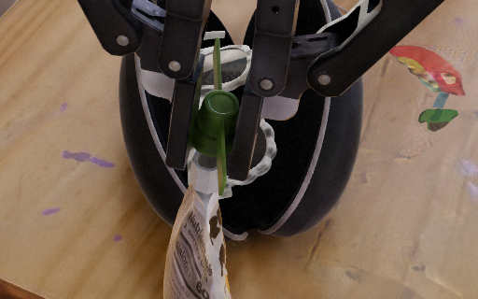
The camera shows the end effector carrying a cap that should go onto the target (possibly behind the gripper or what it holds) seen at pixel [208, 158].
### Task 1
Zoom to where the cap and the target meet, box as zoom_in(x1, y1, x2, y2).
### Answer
zoom_in(170, 40, 310, 180)
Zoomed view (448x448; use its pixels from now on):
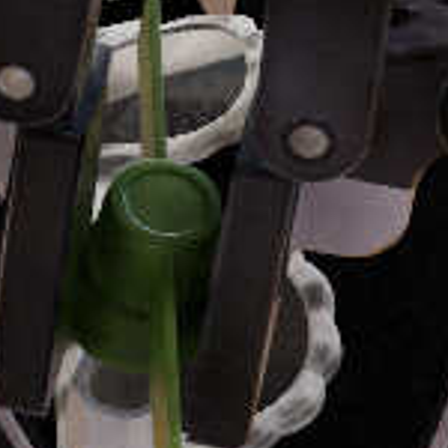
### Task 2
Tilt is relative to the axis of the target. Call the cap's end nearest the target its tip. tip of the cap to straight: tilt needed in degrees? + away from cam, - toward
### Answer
-7°
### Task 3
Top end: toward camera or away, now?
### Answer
toward
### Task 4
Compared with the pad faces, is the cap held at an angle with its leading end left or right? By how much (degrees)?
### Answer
5° left
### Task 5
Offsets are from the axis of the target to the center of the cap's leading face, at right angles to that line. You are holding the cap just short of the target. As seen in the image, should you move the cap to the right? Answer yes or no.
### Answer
No
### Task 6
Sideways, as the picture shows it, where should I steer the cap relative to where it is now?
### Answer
Further left
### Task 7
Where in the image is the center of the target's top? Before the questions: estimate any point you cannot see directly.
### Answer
(124, 379)
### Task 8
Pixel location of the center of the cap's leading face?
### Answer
(137, 312)
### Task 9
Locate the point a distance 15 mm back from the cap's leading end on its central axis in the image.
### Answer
(160, 230)
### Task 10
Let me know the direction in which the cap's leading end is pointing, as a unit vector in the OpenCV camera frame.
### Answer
[-0.18, 0.59, 0.79]
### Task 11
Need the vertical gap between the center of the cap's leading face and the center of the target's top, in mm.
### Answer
10.8
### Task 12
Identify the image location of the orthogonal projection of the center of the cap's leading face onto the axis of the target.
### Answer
(131, 313)
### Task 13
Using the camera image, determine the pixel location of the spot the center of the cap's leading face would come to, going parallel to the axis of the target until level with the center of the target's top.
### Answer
(130, 377)
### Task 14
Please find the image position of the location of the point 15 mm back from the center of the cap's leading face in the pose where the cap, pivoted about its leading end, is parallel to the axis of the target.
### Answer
(148, 216)
